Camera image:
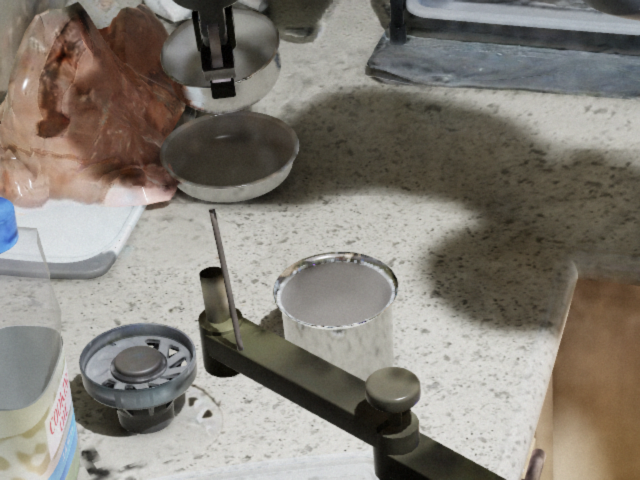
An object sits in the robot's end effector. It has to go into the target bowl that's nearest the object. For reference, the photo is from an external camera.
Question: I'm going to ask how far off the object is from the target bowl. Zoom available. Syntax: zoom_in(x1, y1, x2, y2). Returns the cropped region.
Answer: zoom_in(100, 0, 360, 260)
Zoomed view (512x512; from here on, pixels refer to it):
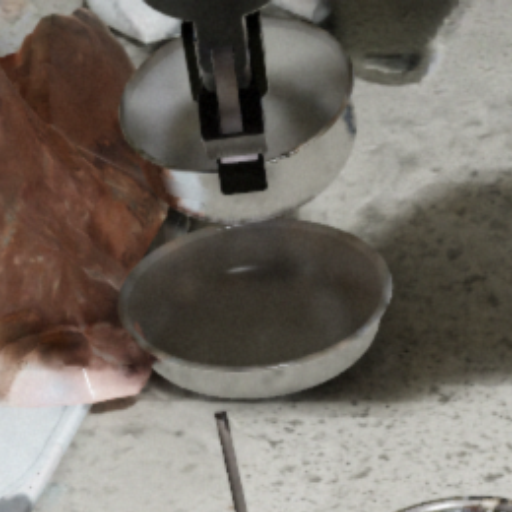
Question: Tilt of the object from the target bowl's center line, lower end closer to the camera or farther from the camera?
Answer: Farther
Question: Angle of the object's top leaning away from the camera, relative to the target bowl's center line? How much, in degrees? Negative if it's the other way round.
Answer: -8
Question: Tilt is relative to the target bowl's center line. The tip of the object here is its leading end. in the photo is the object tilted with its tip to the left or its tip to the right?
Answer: right
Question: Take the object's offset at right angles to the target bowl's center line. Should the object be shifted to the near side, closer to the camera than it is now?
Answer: No
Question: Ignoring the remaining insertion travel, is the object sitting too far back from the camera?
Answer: No.
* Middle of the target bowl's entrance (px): [254, 291]
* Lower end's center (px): [254, 160]
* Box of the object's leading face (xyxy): [159, 97, 348, 226]
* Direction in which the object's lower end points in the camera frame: [0.17, 0.70, 0.69]
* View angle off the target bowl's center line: 57°
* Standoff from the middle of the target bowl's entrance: 84.7 mm
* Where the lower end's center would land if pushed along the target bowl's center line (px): [269, 310]
